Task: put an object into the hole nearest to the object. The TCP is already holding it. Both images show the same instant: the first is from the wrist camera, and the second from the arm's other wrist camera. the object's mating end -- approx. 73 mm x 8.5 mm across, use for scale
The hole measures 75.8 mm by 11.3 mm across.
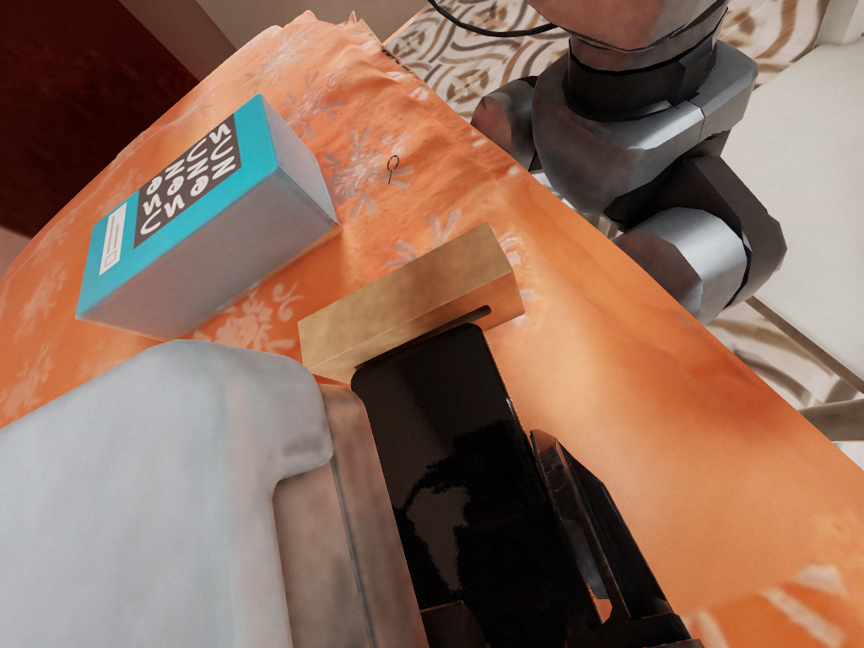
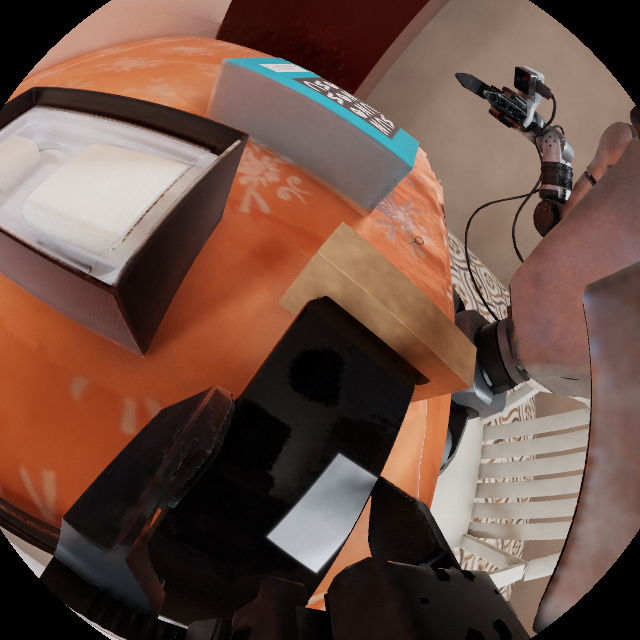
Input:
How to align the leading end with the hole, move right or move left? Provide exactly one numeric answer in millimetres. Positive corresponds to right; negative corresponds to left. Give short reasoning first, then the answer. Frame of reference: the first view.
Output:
Leading end at [411, 347], hole at [421, 340]
Gap along the axis ≈ 1.2 mm
Pushed straight in, it lands at [411, 345]
Its miss has a component of 11.0 px left
Scale that way ≈ 1.98 px/mm
Offset = 11.0 / 1.98 = 5.6 mm
Answer: 5.6
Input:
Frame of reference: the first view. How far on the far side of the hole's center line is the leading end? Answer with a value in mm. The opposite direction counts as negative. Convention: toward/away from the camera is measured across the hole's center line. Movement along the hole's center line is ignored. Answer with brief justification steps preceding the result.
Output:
The first view: leading end at [411, 347], hole at [421, 340]
The second view: leading end at [368, 341], hole at [377, 345]
Let g be the gap along the axis, d the offset away from the first view's camera, and s the offset to the right in the first view
s ≈ -5.5 mm
In the first view it looks 1.9 mm out along the axis: 0.91 g + 0.41 d + 0.01 s = 1.9
In the second view it looks -5.3 mm across the axis (right is positive): -0.71 d + 0.7 s = -5.3
Solving: g = 1.2 mm, d = 2.0 mm
Answer: 2.0
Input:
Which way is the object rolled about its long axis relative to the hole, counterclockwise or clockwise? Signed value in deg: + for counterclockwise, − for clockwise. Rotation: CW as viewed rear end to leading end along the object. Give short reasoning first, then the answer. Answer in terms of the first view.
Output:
Across its leading end, its midline runs from [356, 371] to [472, 321]
Matched to the hole, that would run from [357, 371] to [471, 321]
So it's rolled about 1° clockwise
Answer: -1
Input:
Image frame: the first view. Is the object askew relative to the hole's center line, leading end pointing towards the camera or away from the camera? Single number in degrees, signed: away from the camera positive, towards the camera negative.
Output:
-3
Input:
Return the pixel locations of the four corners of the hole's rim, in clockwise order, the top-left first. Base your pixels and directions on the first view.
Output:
[351, 367], [488, 303], [492, 312], [364, 372]
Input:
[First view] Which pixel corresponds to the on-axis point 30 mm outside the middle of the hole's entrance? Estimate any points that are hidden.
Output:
[439, 397]
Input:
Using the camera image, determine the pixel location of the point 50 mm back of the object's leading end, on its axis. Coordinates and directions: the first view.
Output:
[442, 449]
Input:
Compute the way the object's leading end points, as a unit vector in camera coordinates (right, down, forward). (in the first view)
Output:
[-0.30, -0.87, 0.40]
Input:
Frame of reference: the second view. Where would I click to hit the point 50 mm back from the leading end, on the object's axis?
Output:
[321, 429]
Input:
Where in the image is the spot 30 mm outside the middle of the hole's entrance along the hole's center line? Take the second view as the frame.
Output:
[356, 395]
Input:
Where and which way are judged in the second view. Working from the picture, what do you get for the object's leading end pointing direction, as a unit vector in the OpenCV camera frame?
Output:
[0.47, -0.70, 0.54]
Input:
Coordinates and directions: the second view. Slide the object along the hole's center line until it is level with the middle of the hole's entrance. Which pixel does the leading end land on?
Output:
[369, 339]
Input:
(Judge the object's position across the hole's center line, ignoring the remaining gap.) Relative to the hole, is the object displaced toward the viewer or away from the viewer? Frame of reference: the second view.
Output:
Toward the viewer
